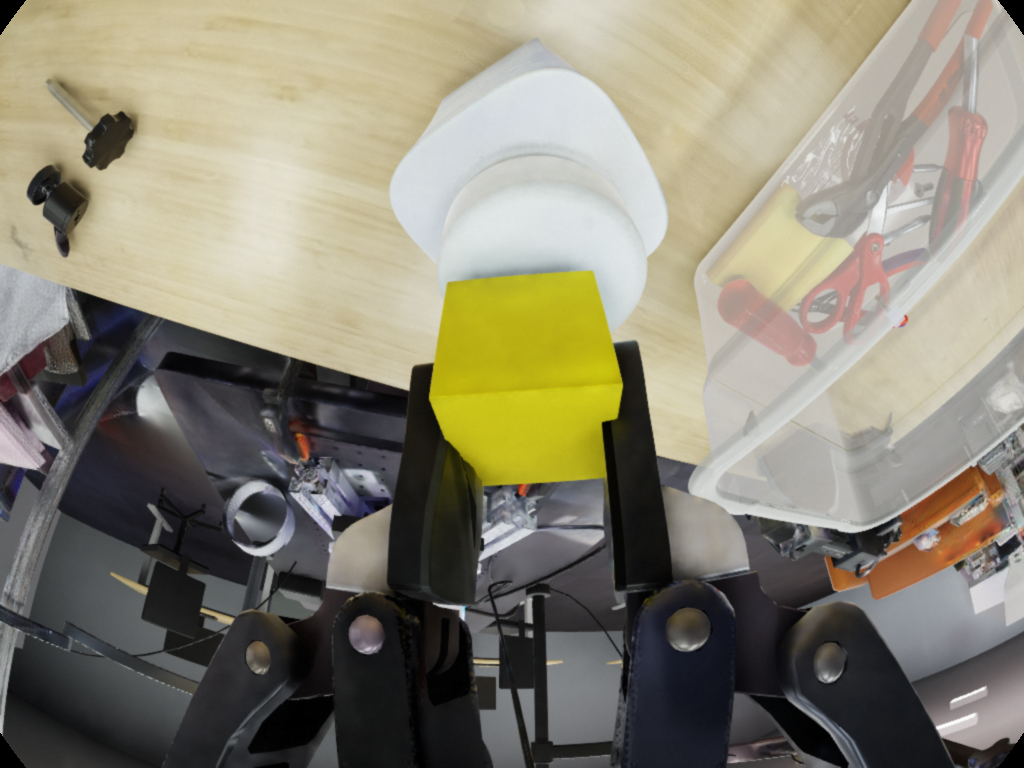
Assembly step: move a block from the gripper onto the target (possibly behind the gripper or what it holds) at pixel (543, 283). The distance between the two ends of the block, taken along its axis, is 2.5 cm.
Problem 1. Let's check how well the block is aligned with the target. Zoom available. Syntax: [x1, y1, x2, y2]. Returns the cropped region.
[270, 150, 660, 540]
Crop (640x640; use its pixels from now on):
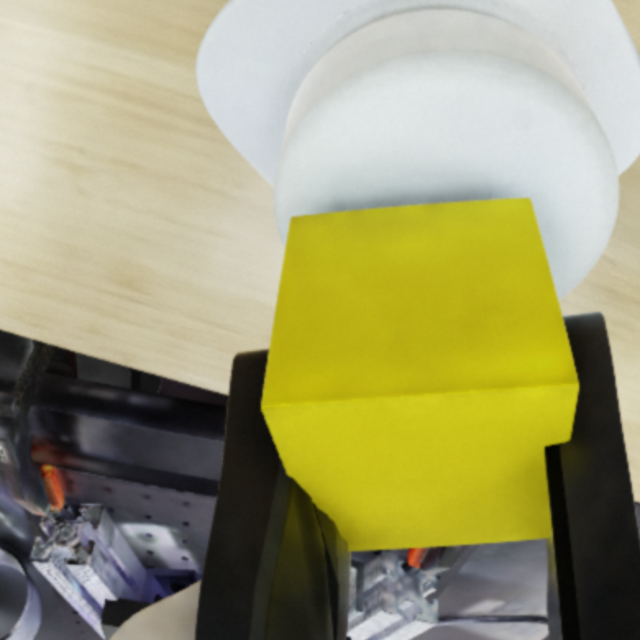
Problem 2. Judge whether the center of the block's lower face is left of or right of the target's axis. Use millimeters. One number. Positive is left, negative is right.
4.1
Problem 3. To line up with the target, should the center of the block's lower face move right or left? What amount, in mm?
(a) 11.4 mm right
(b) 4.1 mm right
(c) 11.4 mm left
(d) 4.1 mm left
b
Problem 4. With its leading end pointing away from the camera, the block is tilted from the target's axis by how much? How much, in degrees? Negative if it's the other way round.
0
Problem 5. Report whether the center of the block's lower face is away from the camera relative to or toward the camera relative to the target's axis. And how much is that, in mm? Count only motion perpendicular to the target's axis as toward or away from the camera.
7.1 mm away
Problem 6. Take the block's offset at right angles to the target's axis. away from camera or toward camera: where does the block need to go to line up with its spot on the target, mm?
toward camera, 7.1 mm
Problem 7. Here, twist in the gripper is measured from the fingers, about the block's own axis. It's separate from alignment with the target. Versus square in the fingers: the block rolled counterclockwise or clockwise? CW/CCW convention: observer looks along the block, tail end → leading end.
Clockwise
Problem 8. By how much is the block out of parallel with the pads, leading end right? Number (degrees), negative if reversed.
-2
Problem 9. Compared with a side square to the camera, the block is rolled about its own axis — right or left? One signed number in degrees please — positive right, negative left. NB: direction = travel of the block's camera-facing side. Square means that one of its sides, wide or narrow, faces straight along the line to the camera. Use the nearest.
-2
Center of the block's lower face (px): (419, 293)
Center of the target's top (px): (449, 219)
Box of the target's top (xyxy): [273, 56, 620, 342]
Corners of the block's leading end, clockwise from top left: (289, 215), (531, 195), (524, 360), (329, 374)
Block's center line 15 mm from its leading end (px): (424, 395)
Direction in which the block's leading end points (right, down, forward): [-0.01, -0.76, 0.65]
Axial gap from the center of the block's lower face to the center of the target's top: 4.1 mm
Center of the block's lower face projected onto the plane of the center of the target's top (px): (417, 271)
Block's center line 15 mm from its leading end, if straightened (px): (423, 394)
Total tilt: 0 degrees
